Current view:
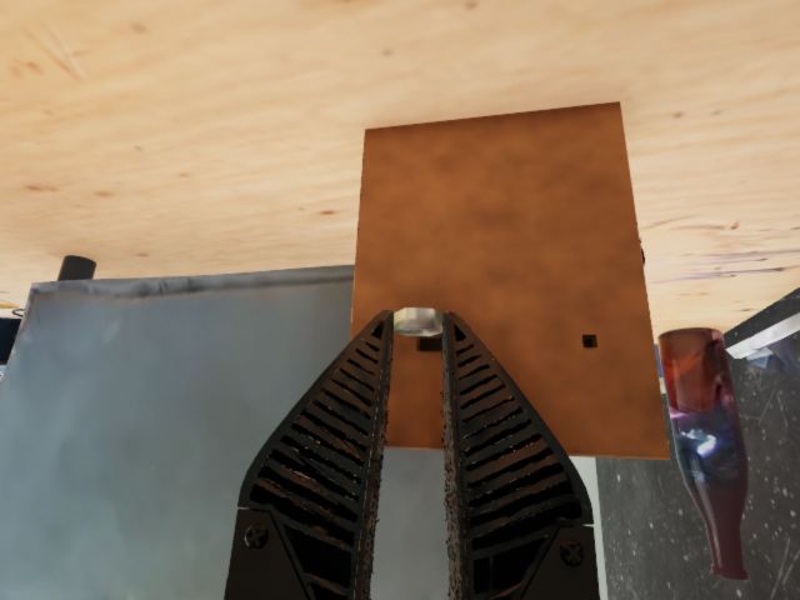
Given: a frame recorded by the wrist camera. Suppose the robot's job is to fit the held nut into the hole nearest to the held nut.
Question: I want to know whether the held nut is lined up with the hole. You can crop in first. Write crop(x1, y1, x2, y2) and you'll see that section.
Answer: crop(370, 270, 500, 400)
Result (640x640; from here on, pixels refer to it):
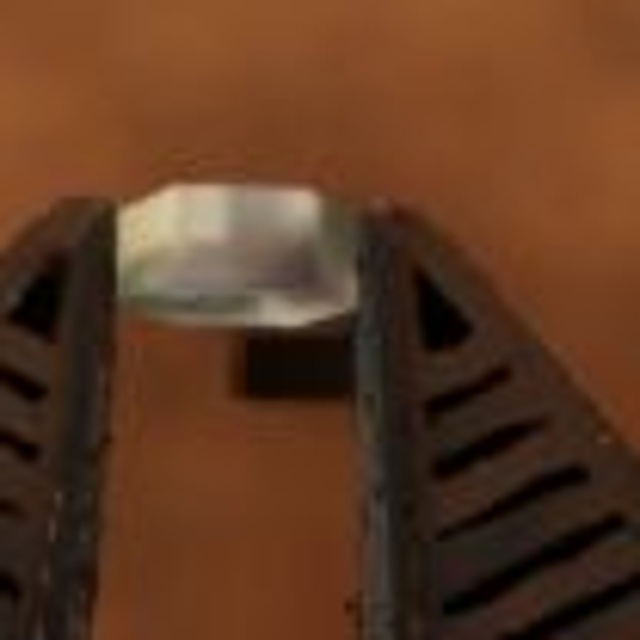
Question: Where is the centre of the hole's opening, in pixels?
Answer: (327, 355)
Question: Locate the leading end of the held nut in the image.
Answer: (235, 282)
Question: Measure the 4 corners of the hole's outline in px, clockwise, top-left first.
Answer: (231, 315), (425, 313), (425, 397), (229, 398)
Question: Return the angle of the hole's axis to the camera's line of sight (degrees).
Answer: 14°
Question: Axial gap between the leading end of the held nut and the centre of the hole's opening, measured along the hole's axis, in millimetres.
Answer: Can't tell exactly when looking along the axis: roughly 24 to 41 mm. A look from the side would help.
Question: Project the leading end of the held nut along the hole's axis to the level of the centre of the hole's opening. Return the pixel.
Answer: (315, 403)
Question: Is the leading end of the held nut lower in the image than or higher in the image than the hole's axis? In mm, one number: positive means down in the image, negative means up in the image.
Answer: 3
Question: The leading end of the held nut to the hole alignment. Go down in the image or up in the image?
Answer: up
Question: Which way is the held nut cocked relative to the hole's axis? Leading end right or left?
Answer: left
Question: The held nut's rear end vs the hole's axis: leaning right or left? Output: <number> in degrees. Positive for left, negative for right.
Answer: -11
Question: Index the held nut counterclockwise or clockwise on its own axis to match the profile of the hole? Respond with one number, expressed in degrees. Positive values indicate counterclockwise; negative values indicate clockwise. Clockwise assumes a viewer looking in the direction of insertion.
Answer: 0
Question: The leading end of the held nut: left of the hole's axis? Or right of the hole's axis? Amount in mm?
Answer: left, 1 mm
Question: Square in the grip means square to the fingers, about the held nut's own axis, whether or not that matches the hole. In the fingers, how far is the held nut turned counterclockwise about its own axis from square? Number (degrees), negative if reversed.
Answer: 1
